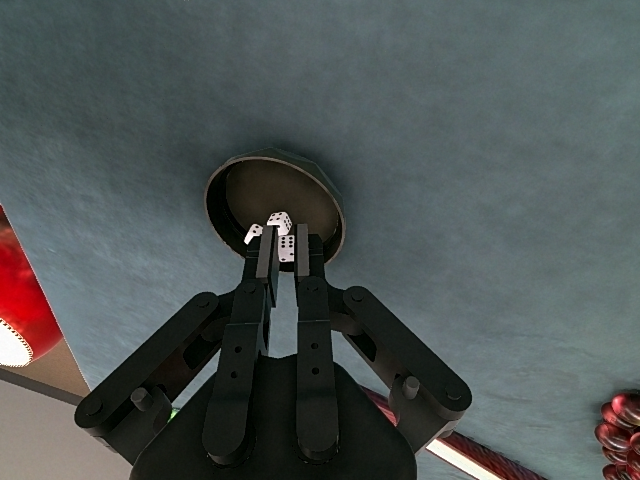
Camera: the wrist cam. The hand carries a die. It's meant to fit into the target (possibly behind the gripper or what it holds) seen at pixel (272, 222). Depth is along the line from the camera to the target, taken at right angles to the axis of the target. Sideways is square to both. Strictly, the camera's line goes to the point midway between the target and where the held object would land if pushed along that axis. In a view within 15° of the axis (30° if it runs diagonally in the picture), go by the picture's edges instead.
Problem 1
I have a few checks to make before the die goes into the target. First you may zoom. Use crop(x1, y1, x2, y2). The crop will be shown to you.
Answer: crop(160, 50, 460, 350)
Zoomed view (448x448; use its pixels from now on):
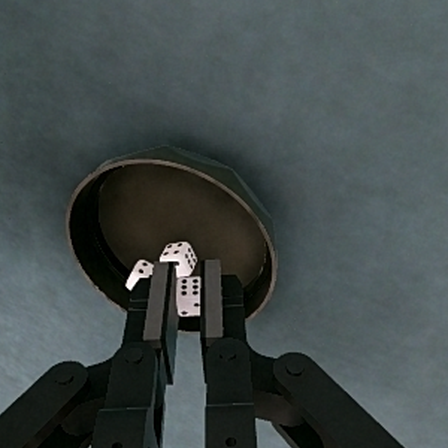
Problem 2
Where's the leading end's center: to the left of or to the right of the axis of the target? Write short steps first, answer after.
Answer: Leading end at [190, 284], target at [168, 258]
Gap along the axis ≈ 10.3 mm
Pushed straight in, it lands at [198, 266]
Its miss has a component of 30.8 px right
Scale that way ≈ 2.66 px/mm
Offset = 30.8 / 2.66 = 11.6 mm
So: right
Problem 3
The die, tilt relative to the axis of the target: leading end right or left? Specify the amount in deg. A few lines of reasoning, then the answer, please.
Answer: Leading end at [190, 284]
10 mm back along its center line: [190, 306]
If it were straight, that would be at [182, 302]
The difference has a component of 8.8 px right
At about 2.86 px/mm, that's 8.8 / 2.86 = 3.1 mm
Its rear end leans asin(3.1 / 10) = 18° that way, so its leading end points left
So: 18 degrees left
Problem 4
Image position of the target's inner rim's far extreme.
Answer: [141, 319]
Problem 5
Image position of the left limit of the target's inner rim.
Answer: [70, 211]
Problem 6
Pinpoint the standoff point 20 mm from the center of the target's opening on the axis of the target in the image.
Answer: [150, 293]
